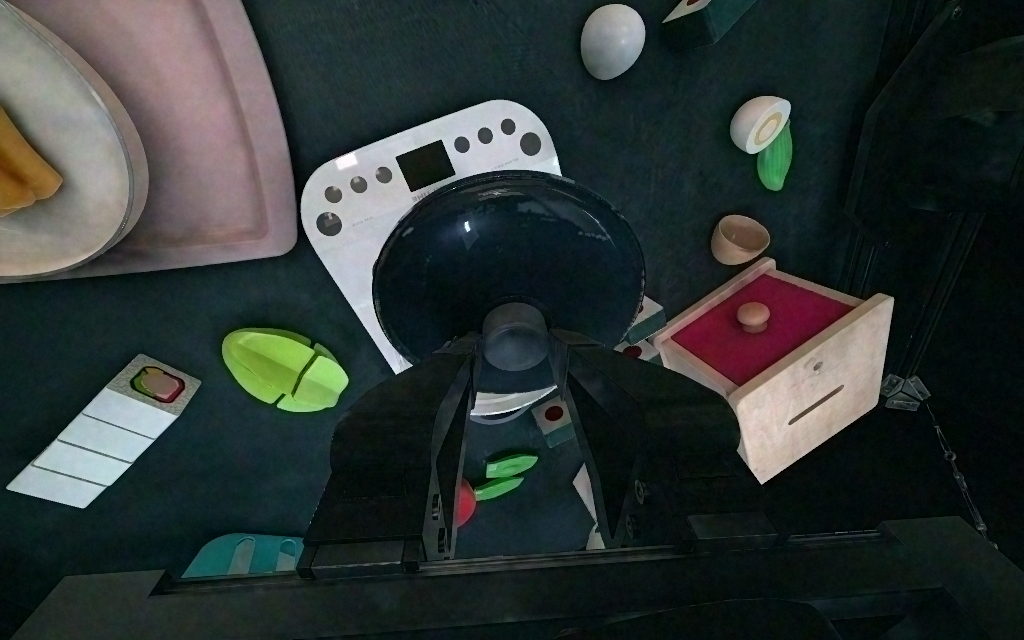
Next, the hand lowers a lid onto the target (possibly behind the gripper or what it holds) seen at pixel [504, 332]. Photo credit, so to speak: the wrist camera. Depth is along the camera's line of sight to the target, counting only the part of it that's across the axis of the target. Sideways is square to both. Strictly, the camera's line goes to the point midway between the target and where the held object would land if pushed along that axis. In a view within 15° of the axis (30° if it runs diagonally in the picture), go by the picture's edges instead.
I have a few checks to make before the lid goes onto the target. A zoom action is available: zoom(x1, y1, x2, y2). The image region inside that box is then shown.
zoom(260, 0, 820, 560)
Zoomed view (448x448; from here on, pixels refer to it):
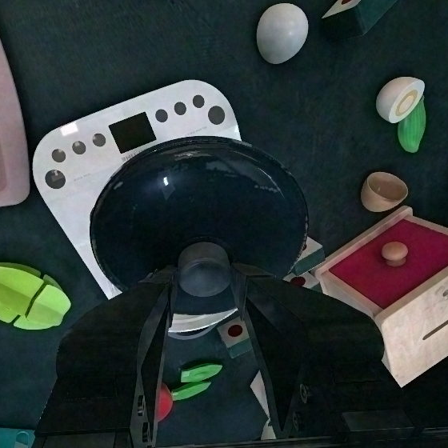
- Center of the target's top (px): (195, 265)
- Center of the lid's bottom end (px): (200, 241)
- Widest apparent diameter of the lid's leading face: 214 px
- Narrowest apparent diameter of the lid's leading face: 171 px
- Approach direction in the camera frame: [-0.31, -0.45, 0.84]
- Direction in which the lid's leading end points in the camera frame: [-0.08, -0.66, 0.75]
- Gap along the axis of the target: 26.3 mm
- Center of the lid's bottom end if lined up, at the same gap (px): (208, 286)
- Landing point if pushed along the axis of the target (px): (187, 224)

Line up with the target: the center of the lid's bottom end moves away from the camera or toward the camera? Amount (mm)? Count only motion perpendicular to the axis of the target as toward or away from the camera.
Away, 29.3 mm

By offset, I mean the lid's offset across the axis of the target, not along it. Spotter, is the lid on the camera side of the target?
Yes

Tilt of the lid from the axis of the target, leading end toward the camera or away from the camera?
Toward

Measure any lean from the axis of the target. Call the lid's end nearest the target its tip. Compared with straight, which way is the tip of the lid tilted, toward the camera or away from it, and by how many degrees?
Toward the camera, 5°

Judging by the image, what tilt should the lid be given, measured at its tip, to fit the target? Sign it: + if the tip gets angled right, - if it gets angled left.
-18°

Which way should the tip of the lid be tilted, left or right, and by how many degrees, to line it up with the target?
Left, 18 degrees
